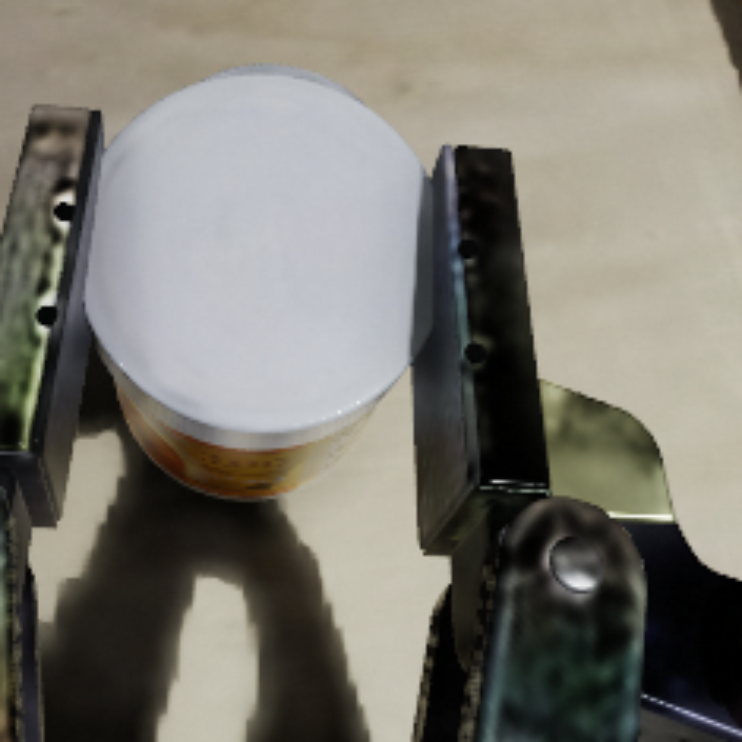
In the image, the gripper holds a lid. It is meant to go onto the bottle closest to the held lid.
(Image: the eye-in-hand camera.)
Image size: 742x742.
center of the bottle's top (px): [272, 164]
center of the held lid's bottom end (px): [256, 271]
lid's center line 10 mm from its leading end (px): [262, 244]
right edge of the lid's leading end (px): [428, 294]
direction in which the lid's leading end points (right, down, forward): [-0.07, 0.39, 0.92]
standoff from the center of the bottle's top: 1.6 cm
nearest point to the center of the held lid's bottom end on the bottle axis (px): [280, 103]
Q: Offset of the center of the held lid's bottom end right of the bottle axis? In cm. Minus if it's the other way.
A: 0.0
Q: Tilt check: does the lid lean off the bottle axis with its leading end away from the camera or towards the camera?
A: away
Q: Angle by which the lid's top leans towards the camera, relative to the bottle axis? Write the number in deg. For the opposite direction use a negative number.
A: 6
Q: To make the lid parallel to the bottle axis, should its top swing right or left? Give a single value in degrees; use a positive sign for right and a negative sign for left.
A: -1
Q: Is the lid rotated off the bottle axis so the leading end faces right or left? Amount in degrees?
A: left, 1°
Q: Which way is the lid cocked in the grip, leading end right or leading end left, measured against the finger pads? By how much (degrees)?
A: 0°
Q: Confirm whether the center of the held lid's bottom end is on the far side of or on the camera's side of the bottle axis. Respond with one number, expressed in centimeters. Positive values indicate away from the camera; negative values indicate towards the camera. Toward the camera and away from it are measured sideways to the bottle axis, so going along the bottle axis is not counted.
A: -2.3
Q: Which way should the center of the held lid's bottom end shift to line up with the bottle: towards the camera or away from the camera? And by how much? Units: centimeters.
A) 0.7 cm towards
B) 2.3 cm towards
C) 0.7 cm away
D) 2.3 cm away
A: D
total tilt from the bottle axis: 6°
